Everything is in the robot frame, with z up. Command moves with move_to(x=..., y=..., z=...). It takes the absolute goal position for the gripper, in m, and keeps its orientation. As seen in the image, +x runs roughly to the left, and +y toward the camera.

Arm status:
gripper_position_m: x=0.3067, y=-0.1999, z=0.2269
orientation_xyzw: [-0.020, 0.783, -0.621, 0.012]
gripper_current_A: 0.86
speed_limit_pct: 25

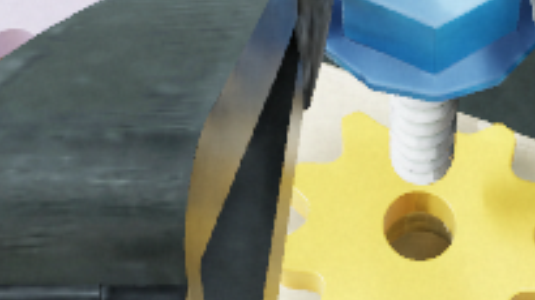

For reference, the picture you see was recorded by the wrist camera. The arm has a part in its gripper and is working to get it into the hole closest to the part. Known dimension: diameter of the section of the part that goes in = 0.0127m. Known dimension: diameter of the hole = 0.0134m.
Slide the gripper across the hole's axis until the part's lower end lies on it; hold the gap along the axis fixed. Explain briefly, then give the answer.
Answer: Now at x=0.3067, y=-0.1999, z=0.2269
Move by x=0.0002, y=0.0042, z=0.0000
x: 0.3067 + 0.0002 = 0.3069
y: -0.1999 + 0.0042 = -0.1957
z: 0.2269 + 0.0000 = 0.2269
Answer: move_to(x=0.3069, y=-0.1957, z=0.2269)
